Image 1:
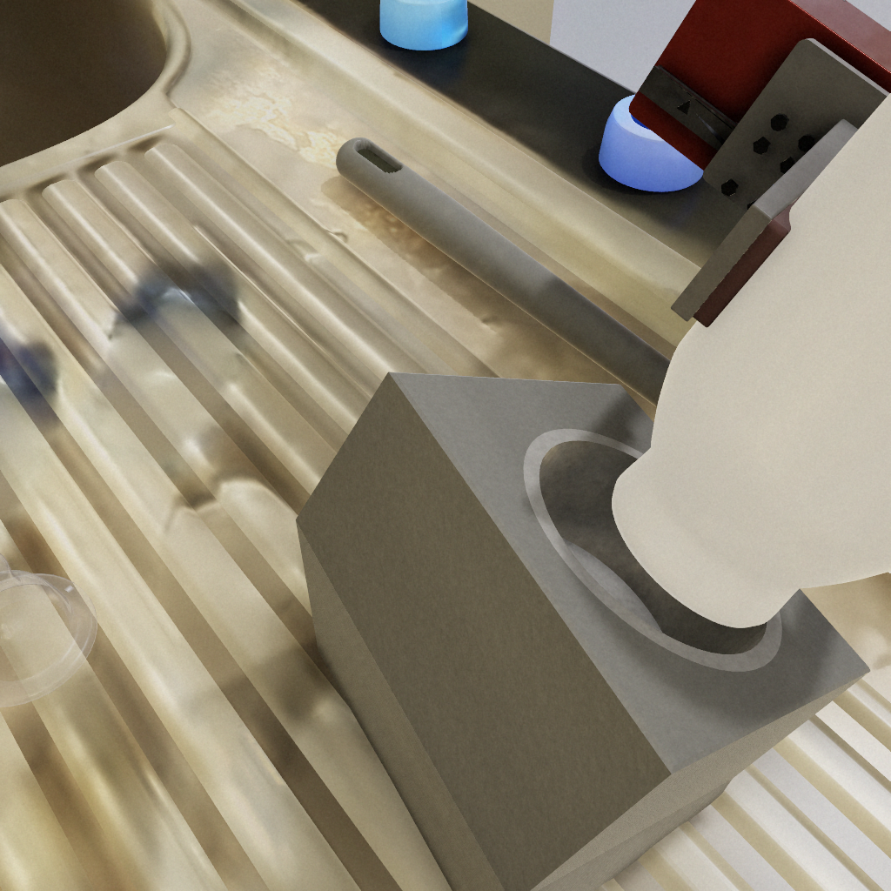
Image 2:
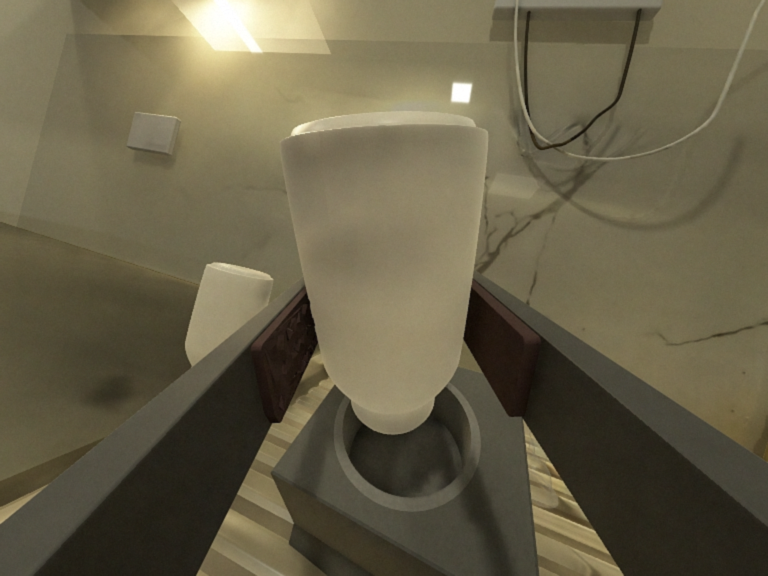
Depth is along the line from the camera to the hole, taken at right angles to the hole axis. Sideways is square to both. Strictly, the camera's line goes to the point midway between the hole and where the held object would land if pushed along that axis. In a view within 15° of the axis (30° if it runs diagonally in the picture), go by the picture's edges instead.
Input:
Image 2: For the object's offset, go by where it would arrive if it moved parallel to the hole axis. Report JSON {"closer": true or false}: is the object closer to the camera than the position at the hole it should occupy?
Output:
{"closer": false}

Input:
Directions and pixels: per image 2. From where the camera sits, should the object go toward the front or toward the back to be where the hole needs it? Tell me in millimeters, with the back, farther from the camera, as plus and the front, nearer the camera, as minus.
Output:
-6.9 mm

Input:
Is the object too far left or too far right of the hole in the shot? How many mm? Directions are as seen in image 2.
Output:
Left, 5.7 mm
